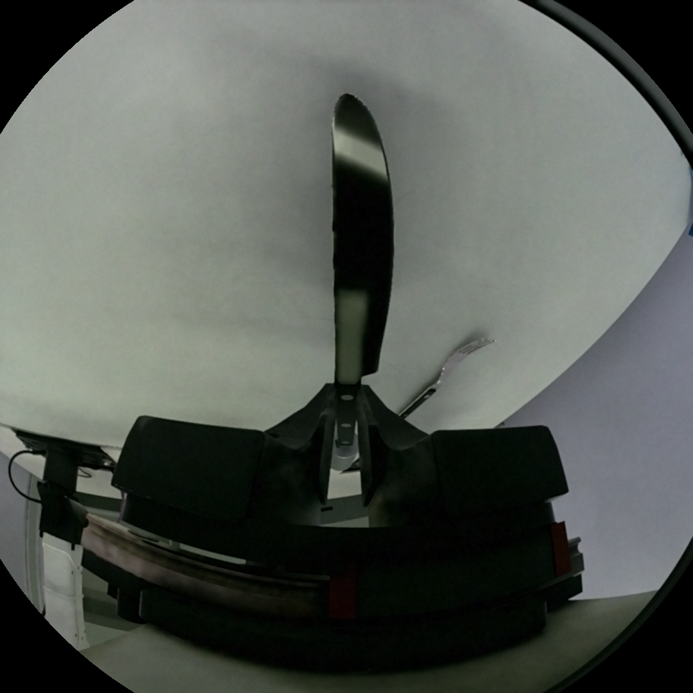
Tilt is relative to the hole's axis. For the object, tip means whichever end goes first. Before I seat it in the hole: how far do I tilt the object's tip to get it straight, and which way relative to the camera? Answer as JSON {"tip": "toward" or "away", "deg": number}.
{"tip": "toward", "deg": 8}
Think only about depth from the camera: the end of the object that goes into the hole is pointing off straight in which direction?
Away from the camera
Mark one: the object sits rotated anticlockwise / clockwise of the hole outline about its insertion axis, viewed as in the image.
clockwise
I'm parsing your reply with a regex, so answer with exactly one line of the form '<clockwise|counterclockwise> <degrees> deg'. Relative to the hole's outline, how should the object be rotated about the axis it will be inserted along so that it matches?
counterclockwise 14 deg
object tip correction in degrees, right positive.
-4
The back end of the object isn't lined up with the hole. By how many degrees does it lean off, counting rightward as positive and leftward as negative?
-4°
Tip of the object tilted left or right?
Right
